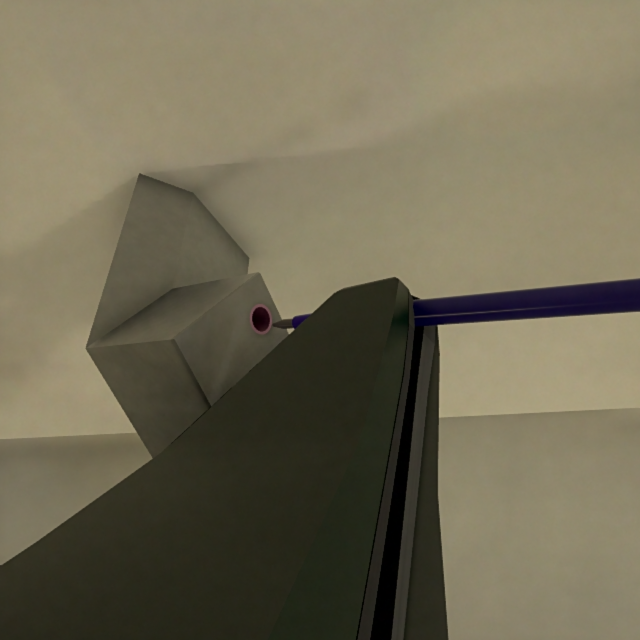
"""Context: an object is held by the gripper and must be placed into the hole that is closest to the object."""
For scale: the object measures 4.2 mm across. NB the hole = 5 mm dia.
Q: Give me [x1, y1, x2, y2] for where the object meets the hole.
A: [170, 250, 340, 420]
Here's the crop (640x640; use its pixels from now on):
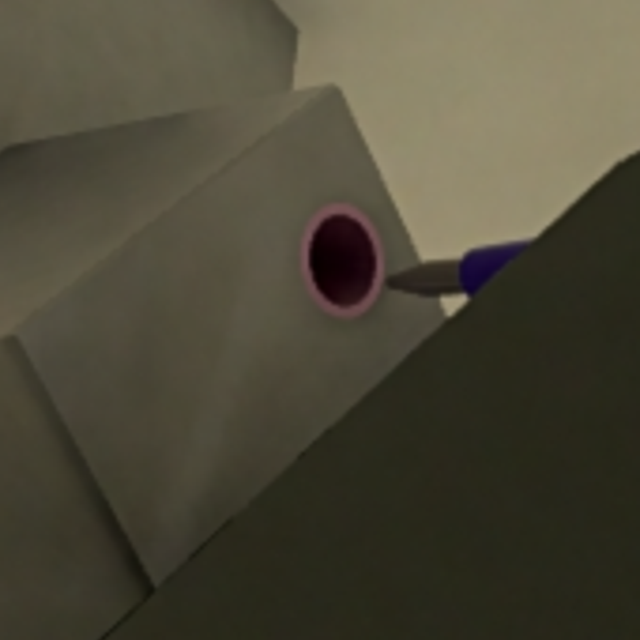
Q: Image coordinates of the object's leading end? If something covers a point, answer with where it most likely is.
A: [390, 282]
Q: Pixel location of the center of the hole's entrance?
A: [343, 260]
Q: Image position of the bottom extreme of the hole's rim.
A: [348, 307]
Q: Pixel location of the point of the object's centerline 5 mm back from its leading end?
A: [469, 275]
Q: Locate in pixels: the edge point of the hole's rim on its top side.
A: [337, 213]
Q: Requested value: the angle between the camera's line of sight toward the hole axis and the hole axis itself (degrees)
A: 45°
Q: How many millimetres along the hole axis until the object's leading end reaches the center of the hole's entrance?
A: 9.5 mm
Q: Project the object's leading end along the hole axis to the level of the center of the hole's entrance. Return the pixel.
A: [256, 296]
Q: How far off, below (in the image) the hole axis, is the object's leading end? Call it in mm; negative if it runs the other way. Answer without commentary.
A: +1.4
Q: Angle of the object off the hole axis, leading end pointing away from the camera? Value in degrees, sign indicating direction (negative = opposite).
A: -2
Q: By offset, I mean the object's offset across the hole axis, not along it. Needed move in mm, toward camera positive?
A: -6.4 mm
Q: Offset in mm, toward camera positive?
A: 6.4 mm
